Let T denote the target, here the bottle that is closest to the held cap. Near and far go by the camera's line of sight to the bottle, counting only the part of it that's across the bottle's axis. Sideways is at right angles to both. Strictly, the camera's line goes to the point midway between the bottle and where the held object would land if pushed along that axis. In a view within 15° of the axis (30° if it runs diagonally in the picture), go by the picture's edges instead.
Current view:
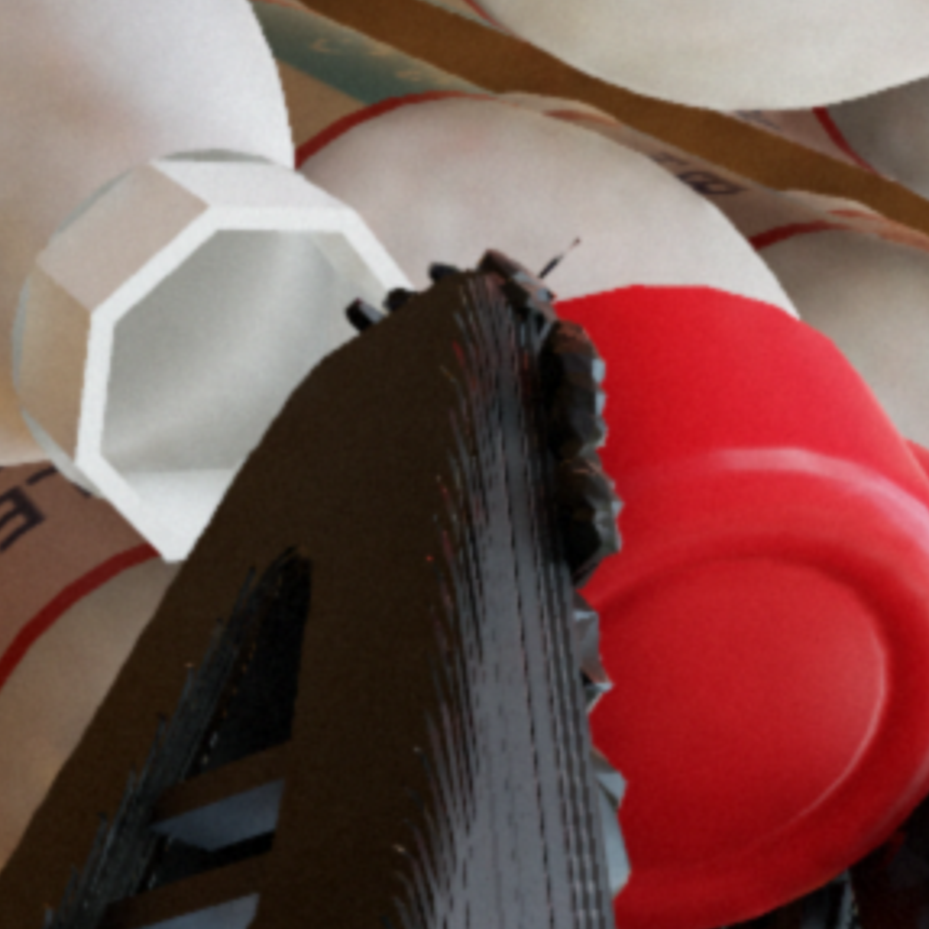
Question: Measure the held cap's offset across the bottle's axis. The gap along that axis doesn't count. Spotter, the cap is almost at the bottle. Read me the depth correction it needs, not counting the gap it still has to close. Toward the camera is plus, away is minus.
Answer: +3.4 mm

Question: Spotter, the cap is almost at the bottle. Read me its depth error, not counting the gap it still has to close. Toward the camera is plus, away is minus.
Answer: -3.4 mm

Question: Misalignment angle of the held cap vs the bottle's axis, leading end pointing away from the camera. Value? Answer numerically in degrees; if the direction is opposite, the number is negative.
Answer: +4

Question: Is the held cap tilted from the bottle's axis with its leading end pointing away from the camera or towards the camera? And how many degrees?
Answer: 4° away

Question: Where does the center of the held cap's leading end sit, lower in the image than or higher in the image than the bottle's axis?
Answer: higher

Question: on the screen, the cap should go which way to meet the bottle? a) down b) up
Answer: a

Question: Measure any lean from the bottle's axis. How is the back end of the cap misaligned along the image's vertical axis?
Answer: Tilted down

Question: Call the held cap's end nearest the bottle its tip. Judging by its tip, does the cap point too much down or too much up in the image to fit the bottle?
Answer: up
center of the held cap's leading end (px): (617, 537)
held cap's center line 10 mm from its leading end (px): (677, 662)
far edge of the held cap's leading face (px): (785, 677)
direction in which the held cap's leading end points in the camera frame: [-0.24, -0.49, 0.84]
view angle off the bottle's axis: 31°
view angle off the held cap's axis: 40°
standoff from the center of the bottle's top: 31.1 mm
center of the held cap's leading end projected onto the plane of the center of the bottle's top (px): (351, 345)
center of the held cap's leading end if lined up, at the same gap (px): (510, 590)
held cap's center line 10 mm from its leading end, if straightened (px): (730, 618)
